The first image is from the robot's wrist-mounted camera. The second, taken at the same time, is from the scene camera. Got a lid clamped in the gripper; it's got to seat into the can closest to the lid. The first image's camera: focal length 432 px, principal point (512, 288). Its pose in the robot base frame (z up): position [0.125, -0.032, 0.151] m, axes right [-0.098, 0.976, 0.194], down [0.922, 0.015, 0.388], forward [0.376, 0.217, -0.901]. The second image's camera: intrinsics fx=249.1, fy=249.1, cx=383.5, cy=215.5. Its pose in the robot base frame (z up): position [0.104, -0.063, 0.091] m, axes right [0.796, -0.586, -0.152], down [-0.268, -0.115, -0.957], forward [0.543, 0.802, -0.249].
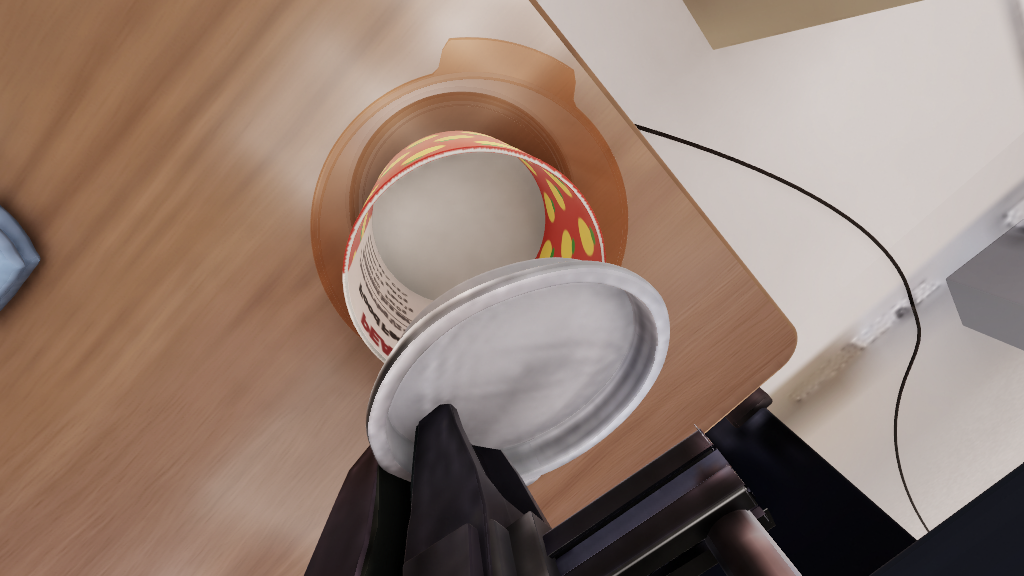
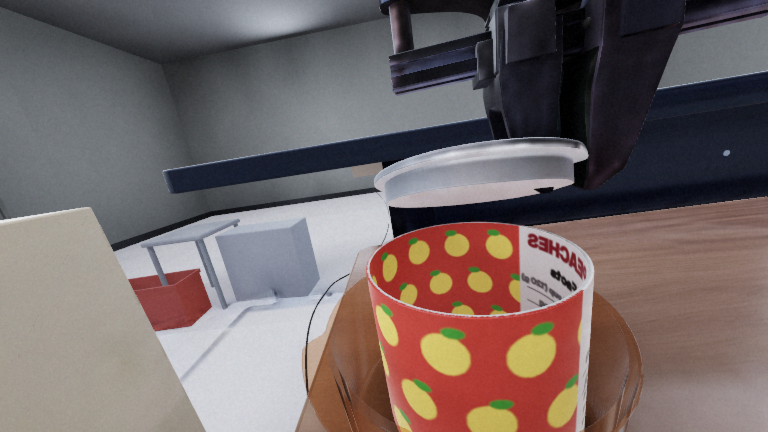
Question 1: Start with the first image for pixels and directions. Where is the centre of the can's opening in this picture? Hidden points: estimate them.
(481, 283)
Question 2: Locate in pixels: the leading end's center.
(517, 366)
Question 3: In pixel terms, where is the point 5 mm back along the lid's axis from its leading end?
(525, 383)
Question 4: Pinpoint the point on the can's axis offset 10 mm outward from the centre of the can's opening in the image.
(487, 301)
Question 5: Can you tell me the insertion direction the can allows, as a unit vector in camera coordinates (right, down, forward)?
[-0.19, -0.39, 0.90]
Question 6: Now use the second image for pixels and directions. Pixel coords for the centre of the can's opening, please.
(464, 252)
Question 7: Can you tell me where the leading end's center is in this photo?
(469, 198)
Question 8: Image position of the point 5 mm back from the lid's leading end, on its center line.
(468, 184)
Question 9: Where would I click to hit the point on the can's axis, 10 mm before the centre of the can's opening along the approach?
(461, 221)
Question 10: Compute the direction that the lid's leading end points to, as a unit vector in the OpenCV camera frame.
[0.08, 1.00, -0.06]
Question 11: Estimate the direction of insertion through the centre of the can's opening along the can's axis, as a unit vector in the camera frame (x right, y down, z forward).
[0.15, 0.96, 0.25]
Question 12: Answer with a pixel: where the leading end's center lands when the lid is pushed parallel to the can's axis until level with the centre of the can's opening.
(471, 234)
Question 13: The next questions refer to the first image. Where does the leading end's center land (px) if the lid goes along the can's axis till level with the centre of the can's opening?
(506, 336)
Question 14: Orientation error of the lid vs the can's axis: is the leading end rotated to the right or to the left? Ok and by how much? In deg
left, 6°
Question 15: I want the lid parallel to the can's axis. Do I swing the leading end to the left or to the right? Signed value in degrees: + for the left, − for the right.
-6
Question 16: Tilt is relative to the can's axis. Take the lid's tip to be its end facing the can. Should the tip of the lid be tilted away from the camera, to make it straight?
Yes
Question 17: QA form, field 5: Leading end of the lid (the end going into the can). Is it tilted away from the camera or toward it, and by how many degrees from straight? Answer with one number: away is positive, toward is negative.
-18°
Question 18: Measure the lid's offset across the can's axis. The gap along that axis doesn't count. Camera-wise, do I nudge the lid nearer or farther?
nearer
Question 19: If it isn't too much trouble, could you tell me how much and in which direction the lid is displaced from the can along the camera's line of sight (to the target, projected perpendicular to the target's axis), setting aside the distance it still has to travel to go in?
15.9 mm away from the camera
